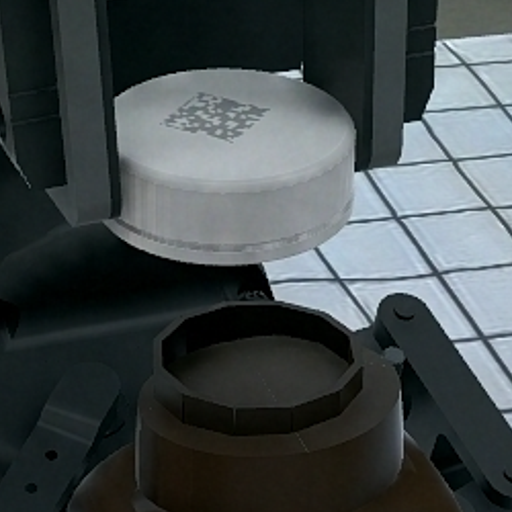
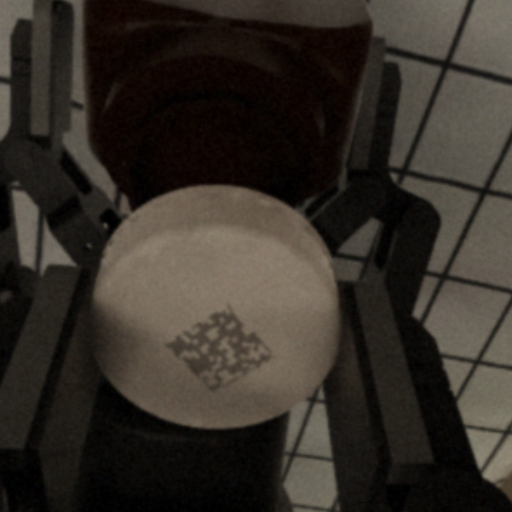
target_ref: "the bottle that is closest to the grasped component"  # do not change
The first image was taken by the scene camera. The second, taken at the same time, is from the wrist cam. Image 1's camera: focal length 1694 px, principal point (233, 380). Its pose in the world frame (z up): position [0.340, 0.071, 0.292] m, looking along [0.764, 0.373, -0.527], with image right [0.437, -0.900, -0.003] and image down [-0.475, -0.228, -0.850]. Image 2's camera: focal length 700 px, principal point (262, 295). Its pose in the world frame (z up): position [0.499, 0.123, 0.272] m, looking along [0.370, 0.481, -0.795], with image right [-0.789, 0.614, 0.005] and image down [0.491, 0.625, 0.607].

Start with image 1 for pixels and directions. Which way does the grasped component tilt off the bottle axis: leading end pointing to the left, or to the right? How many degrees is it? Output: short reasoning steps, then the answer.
Leading end at (225, 198)
10 mm back along its center line: (225, 139)
If it were straight, that would be at (224, 137)
The difference has a component of 0.8 px to the right
At about 6.8 px/mm, that's 0.8 / 6.8 = 0.1 mm
Its back end leans asin(0.1 / 10) = 1° that way, so its leading end points to the left
Final answer: 1° left
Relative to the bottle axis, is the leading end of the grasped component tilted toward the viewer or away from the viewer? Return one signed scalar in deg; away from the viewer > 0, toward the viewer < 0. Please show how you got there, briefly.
If it were straight, the grasped component would be seen about 64° from end-on
It's seen about 61° from end-on
Its back end leans 64 - 61 = 3° toward the viewer, so its leading end points away from the viewer
Final answer: 3
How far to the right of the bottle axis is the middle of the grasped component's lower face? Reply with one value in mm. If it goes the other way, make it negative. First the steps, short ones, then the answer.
Leading end at (225, 198), bottle at (256, 351)
Gap along the axis ≈ 23.3 mm
Pushed straight on, it lands at (225, 332)
Its miss has a component of 30.9 px to the left
Scale that way ≈ 6.4 px/mm
Offset = 30.9 / 6.4 = 4.8 mm
Final answer: -4.8
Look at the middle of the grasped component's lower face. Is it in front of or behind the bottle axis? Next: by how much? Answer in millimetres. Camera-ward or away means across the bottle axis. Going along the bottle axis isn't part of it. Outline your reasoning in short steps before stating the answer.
Image 1: leading end at (225, 198), bottle at (256, 351)
Image 2: leading end at (218, 292), bottle at (212, 185)
Let g be the gap along the axis, d the offset away from image 1's camera, and s the offset to the right in image 1
s ≈ -4.8 mm
In image 1 it looks 22.9 mm out along the axis: 0.86 g + 0.51 d + 0.01 s = 22.9
In image 2 it looks 17.2 mm out along the axis: 0.48 g + 0.83 d - 0.28 s = 17.2
Solving: g = 23.4 mm, d = 5.6 mm
Final answer: 5.6 mm behind
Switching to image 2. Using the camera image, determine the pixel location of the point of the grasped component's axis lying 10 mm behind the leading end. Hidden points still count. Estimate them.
(216, 328)
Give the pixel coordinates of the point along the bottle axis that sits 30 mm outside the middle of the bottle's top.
(202, 281)
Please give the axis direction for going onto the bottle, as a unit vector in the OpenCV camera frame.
[0.00, -0.61, 0.79]
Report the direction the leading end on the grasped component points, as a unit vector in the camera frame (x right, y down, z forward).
[-0.02, -0.55, 0.83]
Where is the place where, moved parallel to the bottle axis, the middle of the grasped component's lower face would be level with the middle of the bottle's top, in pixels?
(223, 218)
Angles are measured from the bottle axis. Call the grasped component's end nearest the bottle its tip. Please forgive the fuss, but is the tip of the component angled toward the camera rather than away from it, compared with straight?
No
